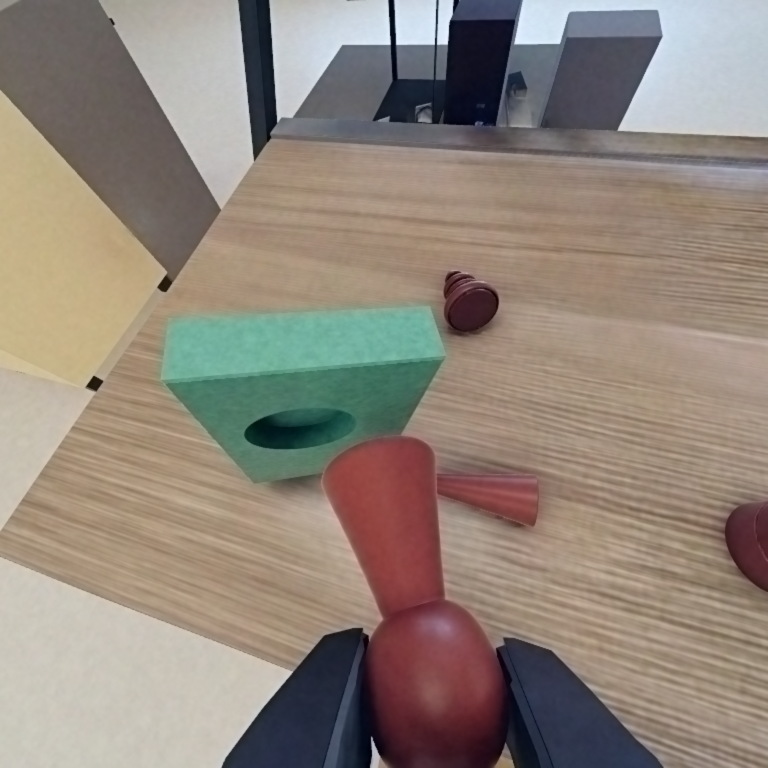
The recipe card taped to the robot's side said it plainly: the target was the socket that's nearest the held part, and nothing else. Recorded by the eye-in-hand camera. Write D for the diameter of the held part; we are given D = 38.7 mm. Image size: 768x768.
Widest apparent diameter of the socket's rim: 113 px
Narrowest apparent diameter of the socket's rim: 40 px
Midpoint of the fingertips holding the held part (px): [434, 675]
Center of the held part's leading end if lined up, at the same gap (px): [307, 483]
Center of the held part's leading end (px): [378, 466]
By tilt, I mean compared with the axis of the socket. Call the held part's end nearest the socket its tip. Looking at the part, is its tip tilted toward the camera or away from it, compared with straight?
away
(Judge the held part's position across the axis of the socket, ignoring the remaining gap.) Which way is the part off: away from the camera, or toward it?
toward
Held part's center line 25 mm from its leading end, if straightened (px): [393, 547]
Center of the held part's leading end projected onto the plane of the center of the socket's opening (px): [368, 415]
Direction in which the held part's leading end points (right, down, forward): [-0.24, -0.71, 0.66]
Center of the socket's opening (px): [303, 431]
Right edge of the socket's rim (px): [356, 422]
